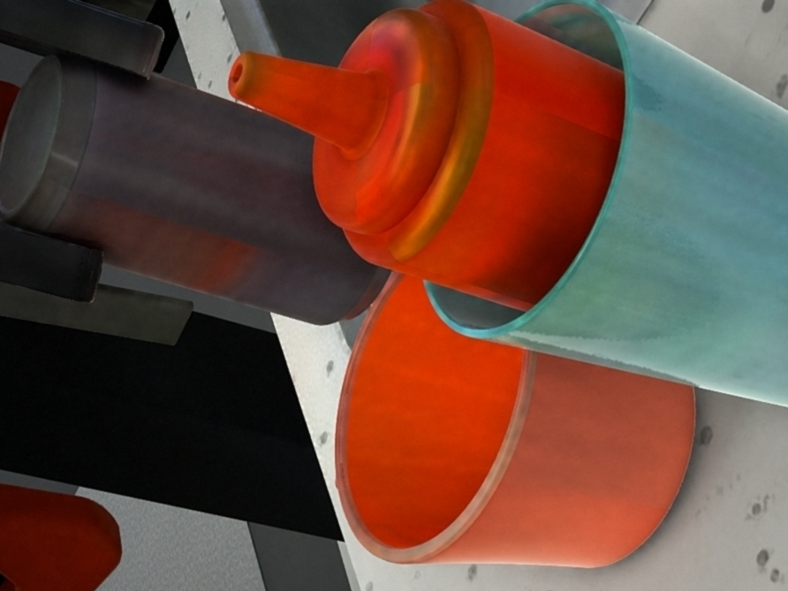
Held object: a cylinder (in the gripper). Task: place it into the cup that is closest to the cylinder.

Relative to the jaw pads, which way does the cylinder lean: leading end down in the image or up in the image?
down
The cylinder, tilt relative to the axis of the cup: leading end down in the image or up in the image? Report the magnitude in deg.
0°
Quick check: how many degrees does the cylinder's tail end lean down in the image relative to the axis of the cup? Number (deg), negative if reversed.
0
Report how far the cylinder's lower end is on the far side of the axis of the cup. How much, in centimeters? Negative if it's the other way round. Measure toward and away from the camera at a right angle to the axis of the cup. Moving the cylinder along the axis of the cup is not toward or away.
-1.78
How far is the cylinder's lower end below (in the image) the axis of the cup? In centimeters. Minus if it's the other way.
-1.91
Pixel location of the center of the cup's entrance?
(424, 389)
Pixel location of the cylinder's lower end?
(362, 243)
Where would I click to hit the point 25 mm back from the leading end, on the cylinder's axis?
(214, 196)
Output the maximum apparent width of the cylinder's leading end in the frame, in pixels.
165
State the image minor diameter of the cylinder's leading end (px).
76
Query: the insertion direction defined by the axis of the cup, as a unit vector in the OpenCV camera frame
[0.83, 0.25, 0.50]
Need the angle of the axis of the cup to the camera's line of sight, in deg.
59
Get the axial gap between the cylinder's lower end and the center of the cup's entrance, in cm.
2.85
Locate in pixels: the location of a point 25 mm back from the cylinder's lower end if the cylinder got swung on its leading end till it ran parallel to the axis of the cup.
(214, 195)
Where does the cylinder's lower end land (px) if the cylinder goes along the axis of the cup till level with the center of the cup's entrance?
(514, 293)
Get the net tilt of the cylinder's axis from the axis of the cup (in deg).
0
